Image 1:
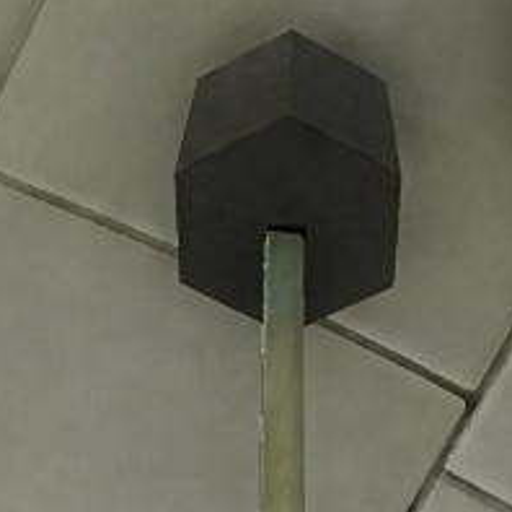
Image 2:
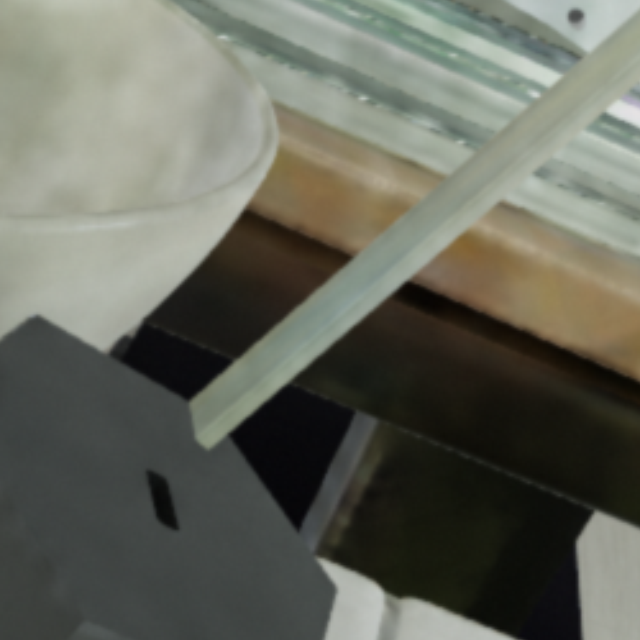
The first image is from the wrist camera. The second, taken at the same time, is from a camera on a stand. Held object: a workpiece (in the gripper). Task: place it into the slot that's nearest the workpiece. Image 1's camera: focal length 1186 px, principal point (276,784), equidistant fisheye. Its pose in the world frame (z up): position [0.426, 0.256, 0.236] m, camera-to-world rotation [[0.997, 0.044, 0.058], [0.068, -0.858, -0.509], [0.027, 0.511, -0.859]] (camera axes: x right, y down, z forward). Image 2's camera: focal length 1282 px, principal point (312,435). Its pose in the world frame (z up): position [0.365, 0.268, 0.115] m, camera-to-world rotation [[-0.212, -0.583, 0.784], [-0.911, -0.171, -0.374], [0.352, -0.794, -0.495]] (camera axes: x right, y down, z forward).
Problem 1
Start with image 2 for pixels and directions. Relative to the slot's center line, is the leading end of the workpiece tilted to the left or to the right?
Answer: Left

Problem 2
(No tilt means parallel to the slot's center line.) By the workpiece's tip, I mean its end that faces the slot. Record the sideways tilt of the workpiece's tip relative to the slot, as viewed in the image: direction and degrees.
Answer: Left, 4.4°

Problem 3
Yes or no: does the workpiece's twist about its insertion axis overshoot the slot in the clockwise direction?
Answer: Yes

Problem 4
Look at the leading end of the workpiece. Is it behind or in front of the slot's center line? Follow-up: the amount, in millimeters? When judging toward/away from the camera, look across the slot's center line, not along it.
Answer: In front, 1.6 mm

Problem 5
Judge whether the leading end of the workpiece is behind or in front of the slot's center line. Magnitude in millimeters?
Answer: In front, 1.6 mm

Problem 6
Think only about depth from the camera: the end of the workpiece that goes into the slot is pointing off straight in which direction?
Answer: Toward the camera
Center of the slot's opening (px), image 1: (287,231)
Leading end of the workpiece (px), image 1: (284,236)
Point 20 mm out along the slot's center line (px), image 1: (284,299)
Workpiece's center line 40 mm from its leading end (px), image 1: (282,428)
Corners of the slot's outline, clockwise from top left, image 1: (267,224), (307,225), (306,237), (267,237)
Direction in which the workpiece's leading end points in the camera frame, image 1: [0.01, -0.86, 0.52]
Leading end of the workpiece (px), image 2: (199,425)
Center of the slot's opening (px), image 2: (162,499)
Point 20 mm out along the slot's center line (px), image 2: (362,297)
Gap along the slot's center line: 6.5 mm
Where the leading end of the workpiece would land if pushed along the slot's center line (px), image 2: (136,488)
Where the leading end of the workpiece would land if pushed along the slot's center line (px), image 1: (285,216)
